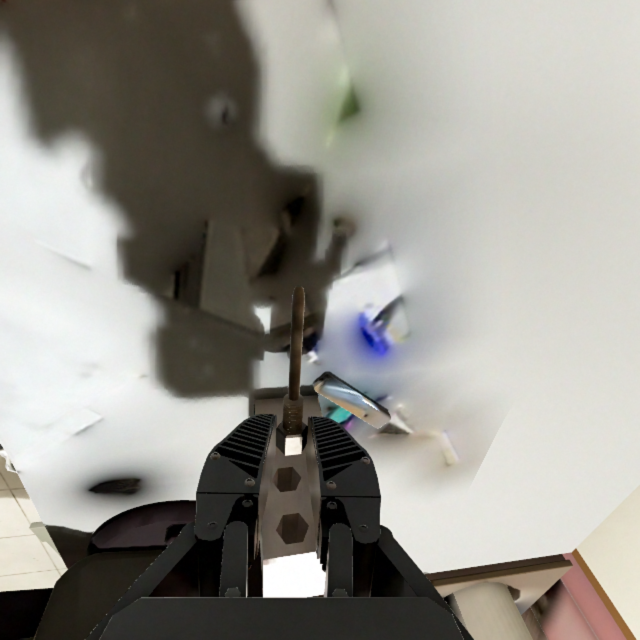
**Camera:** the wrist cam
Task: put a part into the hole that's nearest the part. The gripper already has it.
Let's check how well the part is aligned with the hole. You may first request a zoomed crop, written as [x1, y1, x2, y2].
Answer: [170, 360, 400, 590]
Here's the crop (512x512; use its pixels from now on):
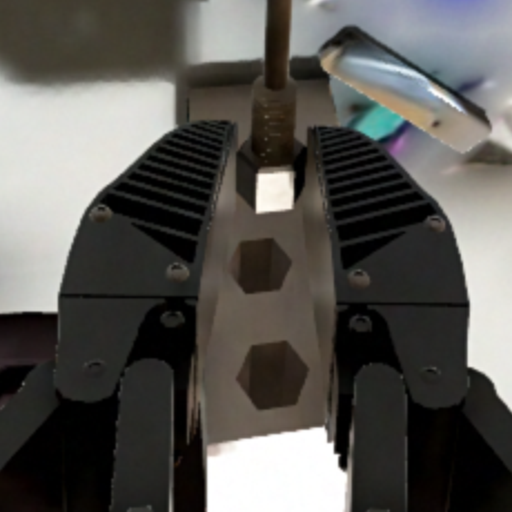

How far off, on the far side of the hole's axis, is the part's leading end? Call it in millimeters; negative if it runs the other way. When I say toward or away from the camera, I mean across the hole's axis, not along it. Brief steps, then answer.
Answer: Leading end at (270, 191), hole at (259, 265)
Gap along the axis ≈ 34.6 mm
Pushed straight in, it lands at (265, 277)
Its miss has a component of 11.7 px toward the camera
Scale that way ≈ 3.59 px/mm
Offset = 11.7 / 3.59 = 3.3 mm
So: -3.3

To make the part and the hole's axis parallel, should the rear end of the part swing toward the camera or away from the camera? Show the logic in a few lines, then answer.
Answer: If it were straight, the part would be seen about 37° from end-on
It's seen about 46° from end-on
Its rear end leans 46 - 37 = 9° away from the camera, so its leading end points toward the camera
So: Toward

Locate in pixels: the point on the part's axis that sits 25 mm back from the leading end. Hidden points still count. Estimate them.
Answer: (274, 105)

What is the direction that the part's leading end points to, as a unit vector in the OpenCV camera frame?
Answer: [-0.07, 0.90, 0.44]
